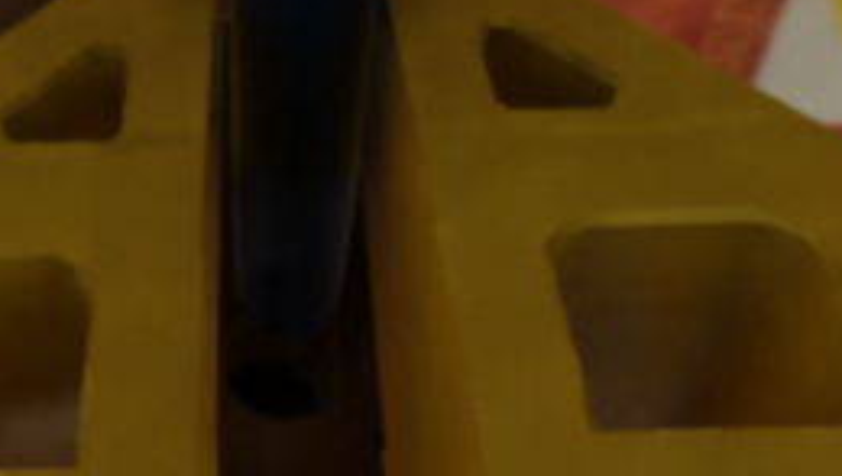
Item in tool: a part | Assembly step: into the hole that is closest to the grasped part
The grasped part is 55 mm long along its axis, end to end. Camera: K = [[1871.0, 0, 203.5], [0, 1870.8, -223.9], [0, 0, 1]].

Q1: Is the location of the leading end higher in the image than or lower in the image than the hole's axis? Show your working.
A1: Leading end at (289, 288), hole at (283, 354)
Gap along the axis ≈ 2.2 mm
Pushed straight in, it lands at (286, 297)
Its miss has a component of 56.9 px toward the top of the picture
Scale that way ≈ 15.94 px/mm
Offset = 56.9 / 15.94 = 3.6 mm
So: Higher
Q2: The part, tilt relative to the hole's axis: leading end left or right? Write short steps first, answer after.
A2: Leading end at (289, 288)
30 mm back along its center line: (300, 64)
If it were straight, that would be at (332, 130)
The difference has a component of 28.9 px left
At about 20.1 px/mm, that's 28.9 / 20.1 = 1.4 mm
Its back end leans asin(1.4 / 30) = 3° that way, so its leading end points right
So: Right
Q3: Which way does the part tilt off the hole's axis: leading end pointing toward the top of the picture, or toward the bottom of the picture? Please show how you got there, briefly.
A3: Leading end at (289, 288)
30 mm back along its center line: (300, 64)
If it were straight, that would be at (332, 130)
The difference has a component of 67.2 px toward the top of the picture
At about 19.2 px/mm, that's 67.2 / 19.2 = 3.5 mm
Its back end leans asin(3.5 / 30) = 7° that way, so its leading end points toward the bottom of the picture
So: Down
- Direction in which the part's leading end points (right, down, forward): [0.02, 0.59, 0.80]
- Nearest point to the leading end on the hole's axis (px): (285, 346)
